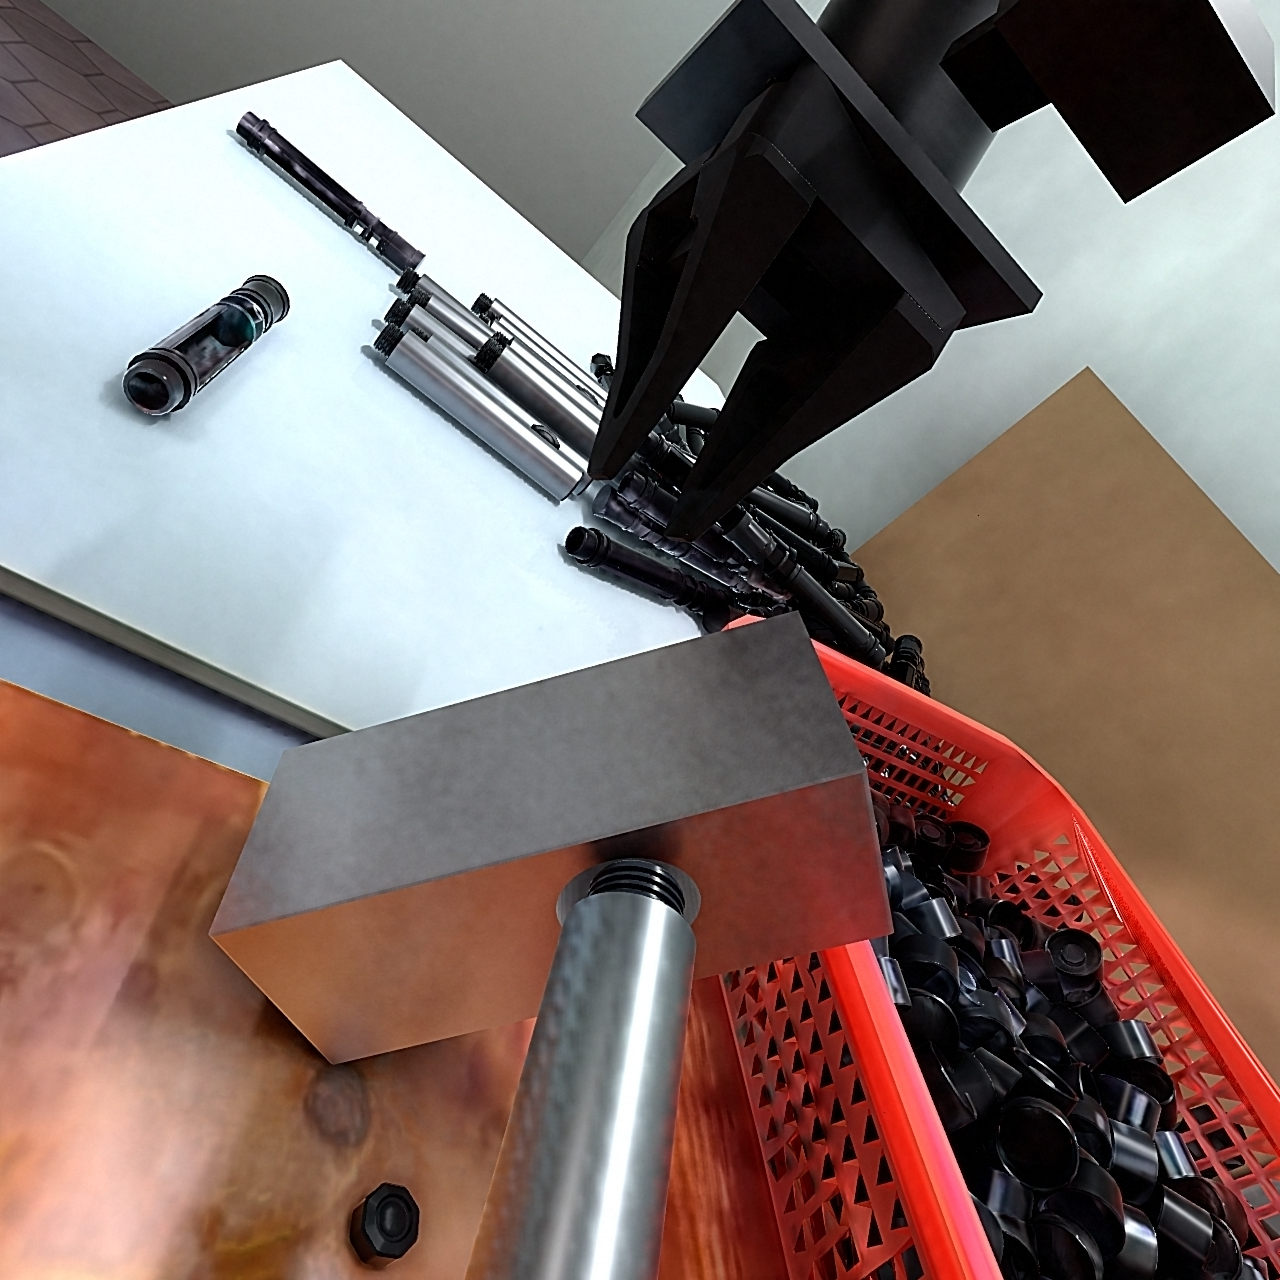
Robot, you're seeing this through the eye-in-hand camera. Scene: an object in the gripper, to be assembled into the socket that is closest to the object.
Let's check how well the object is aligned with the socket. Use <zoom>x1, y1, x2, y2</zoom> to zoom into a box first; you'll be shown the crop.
<zoom>420, 610, 1090, 1280</zoom>
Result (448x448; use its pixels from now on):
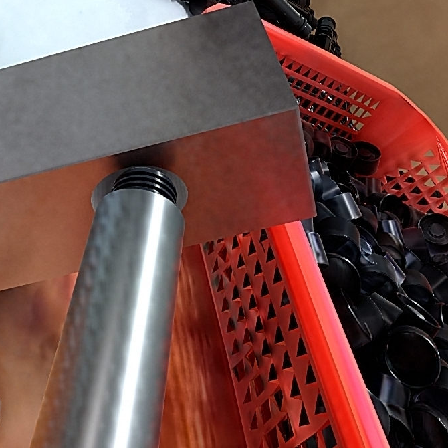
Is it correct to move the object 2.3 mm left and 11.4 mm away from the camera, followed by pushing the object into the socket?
Not yet. Swing the object's rear end 13° right, pivoting on its leading end. Then make that move, and guide it straight in.
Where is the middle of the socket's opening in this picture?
(139, 198)
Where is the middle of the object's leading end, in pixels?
(146, 186)
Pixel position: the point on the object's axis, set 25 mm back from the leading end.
(131, 261)
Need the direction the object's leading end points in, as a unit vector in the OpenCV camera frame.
[0.15, -0.55, 0.82]
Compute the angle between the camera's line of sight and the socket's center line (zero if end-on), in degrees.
52
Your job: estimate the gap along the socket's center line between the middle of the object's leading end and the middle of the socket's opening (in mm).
4.7
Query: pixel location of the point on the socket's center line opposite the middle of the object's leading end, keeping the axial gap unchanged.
(140, 211)
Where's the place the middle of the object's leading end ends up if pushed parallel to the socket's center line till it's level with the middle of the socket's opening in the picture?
(145, 174)
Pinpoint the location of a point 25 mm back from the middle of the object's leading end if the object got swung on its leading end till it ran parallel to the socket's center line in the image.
(153, 262)
